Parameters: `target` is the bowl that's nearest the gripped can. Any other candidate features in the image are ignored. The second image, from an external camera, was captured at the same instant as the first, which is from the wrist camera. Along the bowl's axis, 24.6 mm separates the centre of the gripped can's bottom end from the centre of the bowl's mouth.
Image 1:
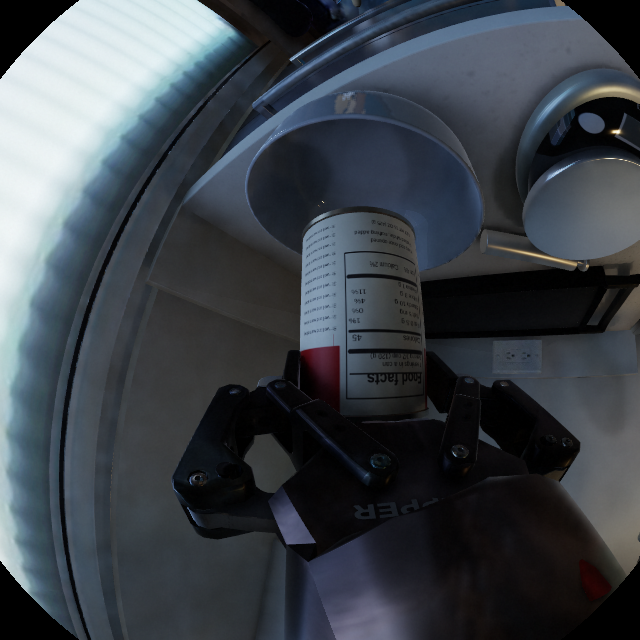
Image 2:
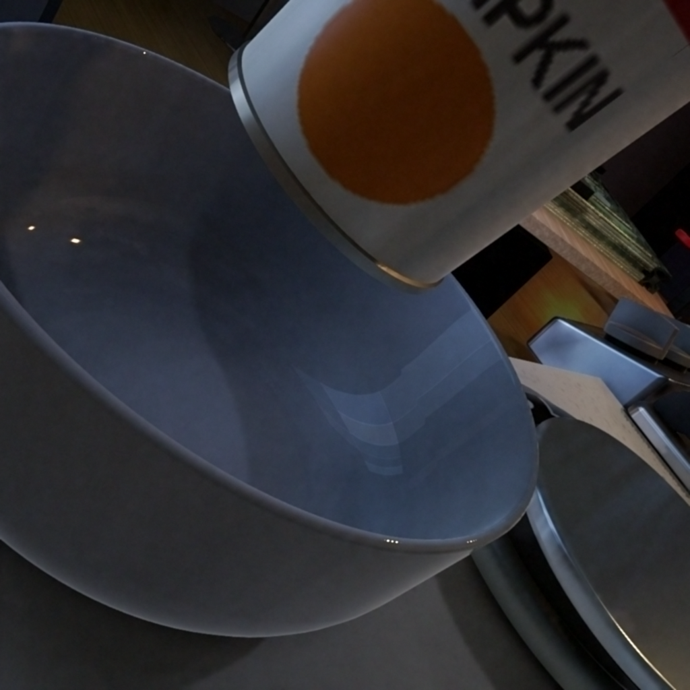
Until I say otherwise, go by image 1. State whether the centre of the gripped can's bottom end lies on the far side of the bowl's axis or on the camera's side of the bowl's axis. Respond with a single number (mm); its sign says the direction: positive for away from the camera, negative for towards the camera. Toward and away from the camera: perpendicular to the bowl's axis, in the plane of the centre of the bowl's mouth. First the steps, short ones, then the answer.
Image 1: leading end at x=358, y=239, bowl at x=362, y=218
Image 2: leading end at x=343, y=169, bowl at x=285, y=251
Let g be the gap along the axis, d the offset away from image 1's camera, and s the offset to the right in image 1
s ≈ -0.3 mm
In image 1 it looks 14.6 mm out along the axis: 0.78 g + 0.62 d = 14.6
In image 2 it looks 25.4 mm out along the axis: 0.91 g - 0.4 d + 0.06 s = 25.4
Solving: g = 24.7 mm, d = -7.5 mm
So: -7.5

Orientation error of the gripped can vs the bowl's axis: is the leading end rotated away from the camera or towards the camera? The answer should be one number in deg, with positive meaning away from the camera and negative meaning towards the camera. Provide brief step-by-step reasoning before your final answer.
If it were straight, the gripped can would be seen about 56° from end-on
It's seen about 60° from end-on
Its tail end leans 60 - 56 = 4° away from the camera, so its leading end points towards the camera
So: -4

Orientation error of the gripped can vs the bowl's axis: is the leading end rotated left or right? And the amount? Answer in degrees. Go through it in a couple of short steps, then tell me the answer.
Leading end at x=358, y=239
50 mm back along its center line: x=361, y=311
If it were straight, that would be at x=347, y=309
The difference has a component of 14.3 px right
At about 1.66 px/mm, that's 14.3 / 1.66 = 8.6 mm
Its tail end leans asin(8.6 / 50) = 10° that way, so its leading end points left
So: Left, 10°
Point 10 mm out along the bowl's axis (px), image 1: x=360, y=229
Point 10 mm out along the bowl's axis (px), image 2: x=307, y=223
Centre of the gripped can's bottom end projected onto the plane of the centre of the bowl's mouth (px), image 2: x=288, y=239
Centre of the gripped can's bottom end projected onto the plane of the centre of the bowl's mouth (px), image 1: x=362, y=212
